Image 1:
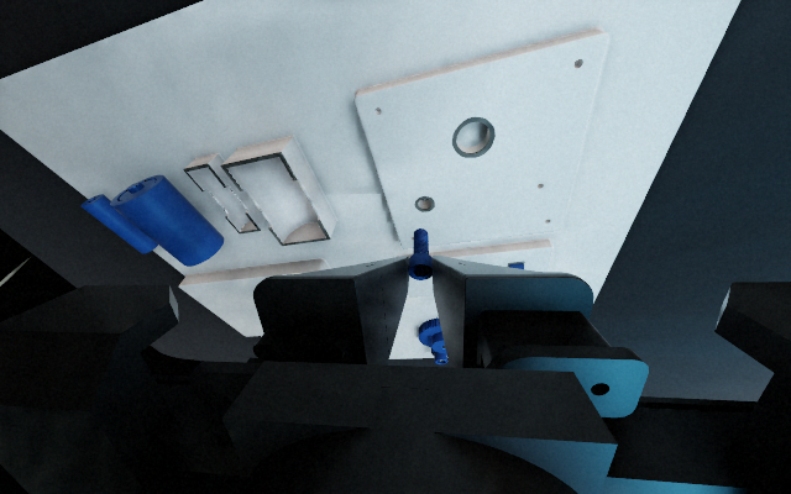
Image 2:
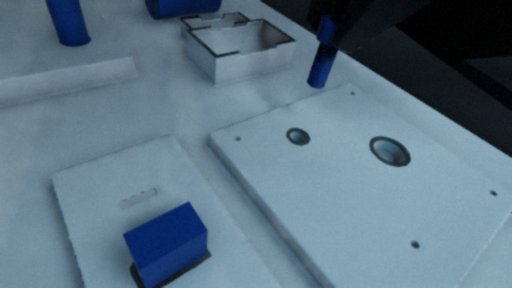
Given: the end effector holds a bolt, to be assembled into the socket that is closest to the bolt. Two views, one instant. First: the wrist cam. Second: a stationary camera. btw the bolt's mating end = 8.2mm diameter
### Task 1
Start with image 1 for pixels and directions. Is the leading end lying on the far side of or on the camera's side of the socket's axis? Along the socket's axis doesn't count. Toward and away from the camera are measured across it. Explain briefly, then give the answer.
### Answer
Image 1: leading end at x=420, y=233, socket at x=424, y=204
Image 2: leading end at x=315, y=84, socket at x=298, y=136
Let g be the gap along the axis, d the offset away from image 1's camera, and s the offset to the right in image 1
s ≈ -2.4 mm
In image 1 it looks 16.5 mm out along the axis: 0.6 g + 0.8 d + 0.01 s = 16.5
In image 2 it looks 24.7 mm out along the axis: 0.76 g - 0.47 d - 0.45 s = 24.7
Solving: g = 30.0 mm, d = -1.8 mm
Final answer: camera's side
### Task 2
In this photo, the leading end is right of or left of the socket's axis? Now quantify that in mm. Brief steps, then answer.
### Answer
Leading end at x=420, y=233, socket at x=424, y=204
Gap along the axis ≈ 30.0 mm
Pushed straight in, it lands at x=421, y=202
Its miss has a component of 3.8 px left
Scale that way ≈ 1.56 px/mm
Offset = 3.8 / 1.56 = 2.4 mm
Final answer: left, 2.4 mm
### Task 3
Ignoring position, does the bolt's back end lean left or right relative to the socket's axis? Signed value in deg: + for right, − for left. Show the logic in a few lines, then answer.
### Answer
Leading end at x=420, y=233
20 mm back along its center line: x=420, y=260
If it were straight, that would be at x=420, y=260
The difference has a component of 0.1 px right
At about 1.95 px/mm, that's 0.1 / 1.95 = 0.1 mm
Its back end leans asin(0.1 / 20) = 0° that way
Final answer: 0
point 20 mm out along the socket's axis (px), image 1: x=425, y=224
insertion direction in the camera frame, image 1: [0.07, -0.72, 0.69]
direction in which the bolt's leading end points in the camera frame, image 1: [0.07, -0.71, 0.70]
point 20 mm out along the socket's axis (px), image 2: x=308, y=105
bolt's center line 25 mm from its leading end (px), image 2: x=334, y=29
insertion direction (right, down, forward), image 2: [-0.15, 0.70, 0.70]
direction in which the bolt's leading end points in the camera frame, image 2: [-0.16, 0.70, 0.70]
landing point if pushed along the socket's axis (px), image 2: x=298, y=132
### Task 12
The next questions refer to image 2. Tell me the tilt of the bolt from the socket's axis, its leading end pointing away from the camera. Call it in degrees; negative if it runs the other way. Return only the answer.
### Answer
0
